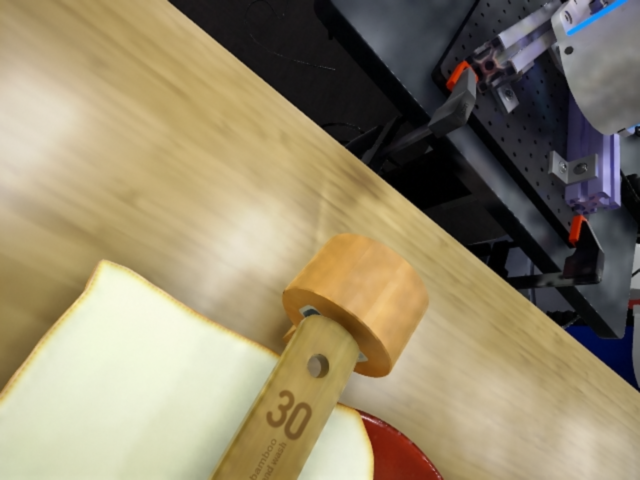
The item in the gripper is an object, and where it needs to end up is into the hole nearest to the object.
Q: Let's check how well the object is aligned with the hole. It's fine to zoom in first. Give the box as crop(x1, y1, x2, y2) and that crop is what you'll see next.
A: crop(180, 210, 450, 480)
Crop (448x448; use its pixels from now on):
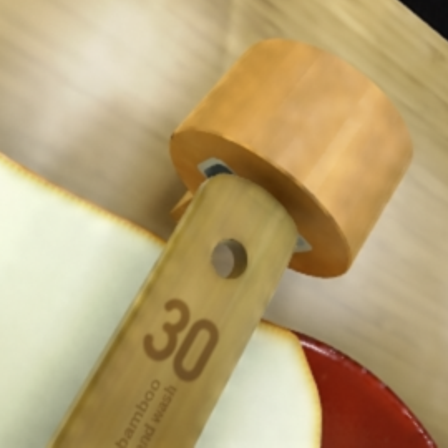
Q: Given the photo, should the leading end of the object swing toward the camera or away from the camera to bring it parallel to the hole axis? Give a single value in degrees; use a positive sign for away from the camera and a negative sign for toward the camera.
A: 3
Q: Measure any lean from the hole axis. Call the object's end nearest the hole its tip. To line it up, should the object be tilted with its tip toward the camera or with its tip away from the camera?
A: Tilt it 3° with its tip away from the camera.
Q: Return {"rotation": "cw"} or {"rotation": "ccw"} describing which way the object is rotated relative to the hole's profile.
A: {"rotation": "ccw"}
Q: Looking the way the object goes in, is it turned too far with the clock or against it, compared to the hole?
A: Against it
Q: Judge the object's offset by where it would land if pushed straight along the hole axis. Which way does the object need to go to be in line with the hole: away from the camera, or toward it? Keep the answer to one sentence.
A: It needs to go away from the camera.
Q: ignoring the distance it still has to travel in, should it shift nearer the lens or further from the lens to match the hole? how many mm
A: further from the lens, 16 mm
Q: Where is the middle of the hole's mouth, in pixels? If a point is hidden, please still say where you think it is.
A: [253, 206]
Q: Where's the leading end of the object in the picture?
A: [260, 191]
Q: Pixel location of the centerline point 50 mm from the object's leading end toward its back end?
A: [131, 416]
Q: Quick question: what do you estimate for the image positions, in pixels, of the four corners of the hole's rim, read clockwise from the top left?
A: [201, 171], [221, 161], [308, 244], [282, 248]
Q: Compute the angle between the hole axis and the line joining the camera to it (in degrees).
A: 69 deg
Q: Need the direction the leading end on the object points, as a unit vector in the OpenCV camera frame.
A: [0.50, -0.72, 0.48]
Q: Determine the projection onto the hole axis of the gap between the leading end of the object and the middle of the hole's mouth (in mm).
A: 2 mm
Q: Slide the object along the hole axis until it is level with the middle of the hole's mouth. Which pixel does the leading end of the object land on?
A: [266, 184]
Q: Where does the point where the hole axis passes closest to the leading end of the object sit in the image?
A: [247, 213]
